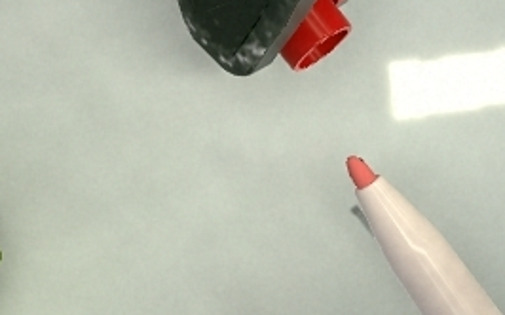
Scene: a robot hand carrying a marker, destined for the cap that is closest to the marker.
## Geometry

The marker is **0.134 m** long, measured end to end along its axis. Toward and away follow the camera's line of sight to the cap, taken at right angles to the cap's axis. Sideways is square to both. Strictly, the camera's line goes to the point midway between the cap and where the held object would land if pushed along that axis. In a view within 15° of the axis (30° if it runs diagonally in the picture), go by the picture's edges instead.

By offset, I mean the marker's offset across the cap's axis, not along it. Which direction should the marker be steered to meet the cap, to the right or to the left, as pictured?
It should be steered to the right.
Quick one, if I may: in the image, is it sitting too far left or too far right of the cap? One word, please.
left
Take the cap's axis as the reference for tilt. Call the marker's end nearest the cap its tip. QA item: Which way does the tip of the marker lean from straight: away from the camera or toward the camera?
The tip leans 15.9° toward the camera.
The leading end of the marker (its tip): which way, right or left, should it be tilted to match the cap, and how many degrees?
Left, 3.1°
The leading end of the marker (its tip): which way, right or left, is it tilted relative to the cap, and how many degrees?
Right, 3.1°
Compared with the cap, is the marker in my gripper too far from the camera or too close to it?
It's too close to the camera.
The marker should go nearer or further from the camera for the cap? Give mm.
Further, 7 mm.
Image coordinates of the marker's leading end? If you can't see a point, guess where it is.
[349, 156]
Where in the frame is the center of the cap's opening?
[323, 49]
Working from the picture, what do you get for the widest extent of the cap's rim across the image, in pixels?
62
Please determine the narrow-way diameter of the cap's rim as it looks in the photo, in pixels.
12
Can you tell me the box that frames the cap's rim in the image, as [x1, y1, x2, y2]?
[298, 29, 348, 68]
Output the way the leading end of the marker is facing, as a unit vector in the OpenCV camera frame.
[-0.58, -0.82, 0.01]
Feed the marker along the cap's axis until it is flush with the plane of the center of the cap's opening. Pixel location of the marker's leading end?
[280, 68]
